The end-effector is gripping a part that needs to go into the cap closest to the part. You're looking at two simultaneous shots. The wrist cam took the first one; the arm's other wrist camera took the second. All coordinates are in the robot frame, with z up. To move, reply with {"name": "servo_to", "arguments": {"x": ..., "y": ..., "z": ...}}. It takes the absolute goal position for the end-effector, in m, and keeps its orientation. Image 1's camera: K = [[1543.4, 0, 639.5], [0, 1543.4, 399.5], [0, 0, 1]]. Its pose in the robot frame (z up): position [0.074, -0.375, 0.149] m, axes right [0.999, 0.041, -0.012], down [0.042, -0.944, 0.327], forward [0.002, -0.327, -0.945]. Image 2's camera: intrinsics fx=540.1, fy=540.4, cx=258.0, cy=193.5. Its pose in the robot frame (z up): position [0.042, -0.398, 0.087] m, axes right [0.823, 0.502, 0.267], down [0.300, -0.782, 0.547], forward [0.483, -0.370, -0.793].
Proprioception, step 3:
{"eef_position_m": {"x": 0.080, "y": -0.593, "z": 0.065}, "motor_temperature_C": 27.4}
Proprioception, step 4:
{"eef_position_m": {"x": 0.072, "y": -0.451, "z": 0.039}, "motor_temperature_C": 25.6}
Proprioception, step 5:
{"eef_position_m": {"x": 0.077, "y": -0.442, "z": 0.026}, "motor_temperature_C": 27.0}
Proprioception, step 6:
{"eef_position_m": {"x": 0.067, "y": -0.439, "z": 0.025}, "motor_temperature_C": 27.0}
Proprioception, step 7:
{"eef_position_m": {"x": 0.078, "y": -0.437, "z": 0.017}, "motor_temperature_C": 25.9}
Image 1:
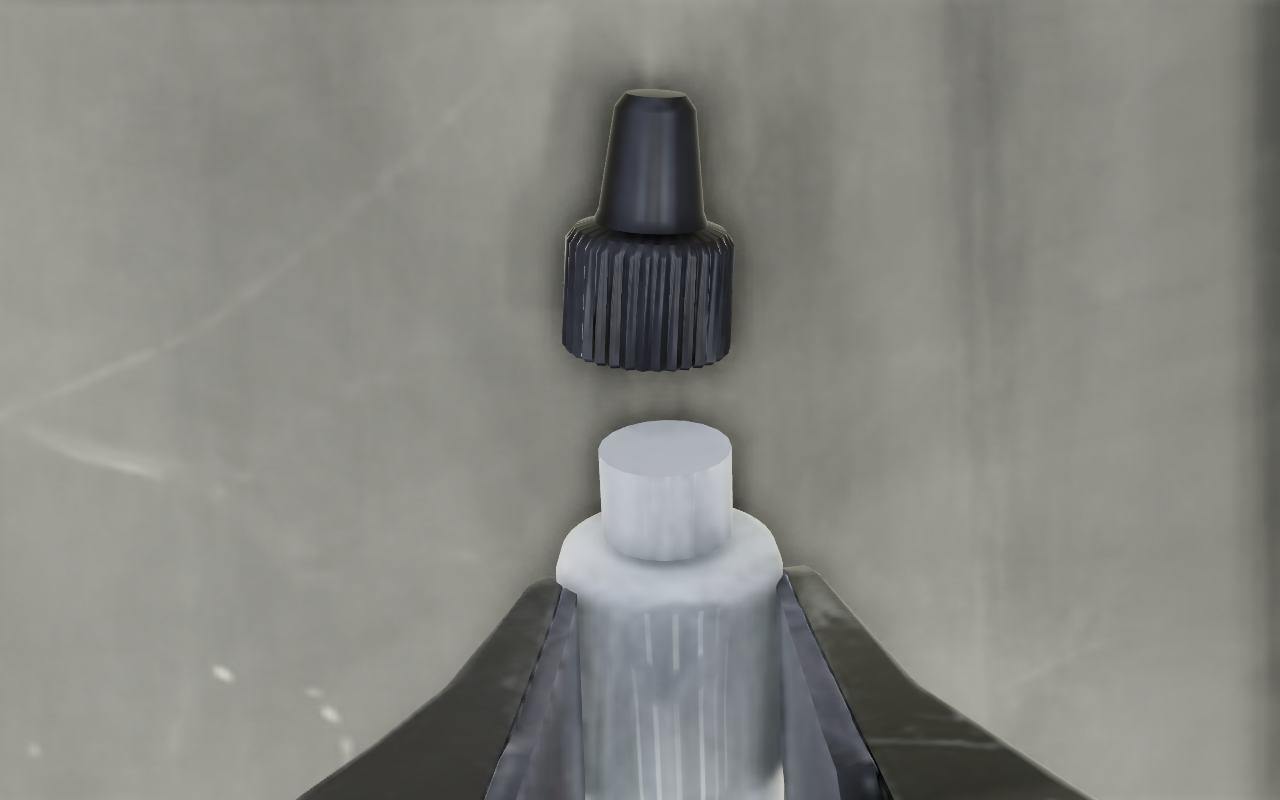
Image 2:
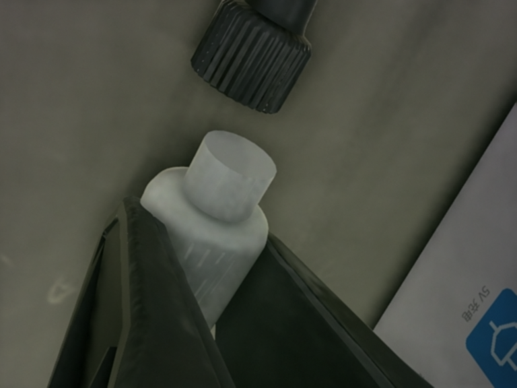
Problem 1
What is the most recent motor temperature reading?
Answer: 25.9 C
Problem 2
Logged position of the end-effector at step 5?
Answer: {"x": 0.077, "y": -0.442, "z": 0.026}
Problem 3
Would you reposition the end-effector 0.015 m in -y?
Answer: {"name": "servo_to", "arguments": {"x": 0.078, "y": -0.452, "z": 0.017}}
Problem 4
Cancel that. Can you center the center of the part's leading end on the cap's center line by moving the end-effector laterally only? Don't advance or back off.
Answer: {"name": "servo_to", "arguments": {"x": 0.076, "y": -0.437, "z": 0.007}}
